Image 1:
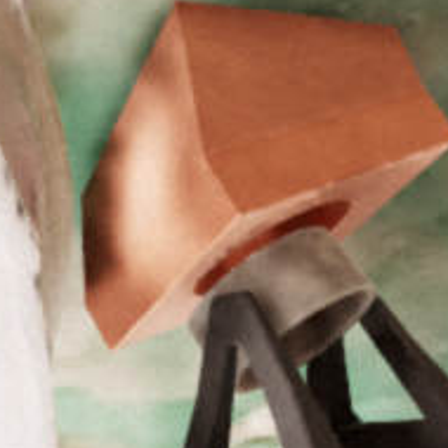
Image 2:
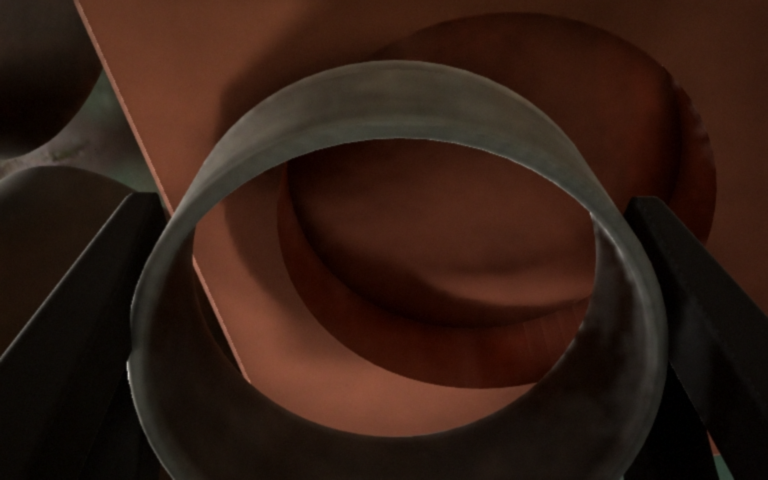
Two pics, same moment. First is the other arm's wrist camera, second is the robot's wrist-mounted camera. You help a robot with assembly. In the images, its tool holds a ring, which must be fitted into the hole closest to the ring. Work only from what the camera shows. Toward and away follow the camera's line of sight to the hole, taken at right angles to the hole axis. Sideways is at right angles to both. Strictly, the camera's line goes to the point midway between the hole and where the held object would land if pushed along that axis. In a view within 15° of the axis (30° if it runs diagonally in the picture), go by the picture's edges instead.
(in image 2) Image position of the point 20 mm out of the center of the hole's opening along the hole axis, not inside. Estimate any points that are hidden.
(513, 313)
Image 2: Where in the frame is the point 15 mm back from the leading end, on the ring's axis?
(396, 329)
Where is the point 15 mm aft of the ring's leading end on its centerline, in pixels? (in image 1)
(284, 316)
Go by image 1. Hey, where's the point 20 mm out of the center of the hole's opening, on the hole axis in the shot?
(303, 299)
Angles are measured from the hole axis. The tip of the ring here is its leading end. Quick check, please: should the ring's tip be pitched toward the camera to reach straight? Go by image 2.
Yes
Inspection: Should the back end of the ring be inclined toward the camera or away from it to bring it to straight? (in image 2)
The back end should be inclined 8° away from the camera.
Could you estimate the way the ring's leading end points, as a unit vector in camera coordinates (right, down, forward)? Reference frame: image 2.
[0.00, -0.42, 0.91]
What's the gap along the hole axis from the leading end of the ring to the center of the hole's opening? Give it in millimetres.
8.8 mm
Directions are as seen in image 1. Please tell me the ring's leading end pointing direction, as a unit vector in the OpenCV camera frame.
[-0.49, -0.73, 0.48]
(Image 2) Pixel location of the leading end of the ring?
(394, 272)
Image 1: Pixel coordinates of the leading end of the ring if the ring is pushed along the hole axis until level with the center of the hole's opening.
(243, 259)
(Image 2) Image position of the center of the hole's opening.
(494, 227)
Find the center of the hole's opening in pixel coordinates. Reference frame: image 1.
(272, 249)
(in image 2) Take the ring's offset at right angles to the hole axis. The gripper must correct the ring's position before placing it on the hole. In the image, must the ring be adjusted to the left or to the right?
To the right
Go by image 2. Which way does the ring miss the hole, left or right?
left
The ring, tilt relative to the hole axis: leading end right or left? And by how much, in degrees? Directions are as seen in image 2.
1° left
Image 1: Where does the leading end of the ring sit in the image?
(257, 281)
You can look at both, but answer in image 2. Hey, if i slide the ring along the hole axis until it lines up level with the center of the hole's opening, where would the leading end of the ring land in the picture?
(393, 236)
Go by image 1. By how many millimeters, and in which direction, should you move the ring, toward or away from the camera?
10.6 mm away from the camera
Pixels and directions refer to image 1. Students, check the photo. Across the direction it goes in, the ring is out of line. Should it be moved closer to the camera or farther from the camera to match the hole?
Farther
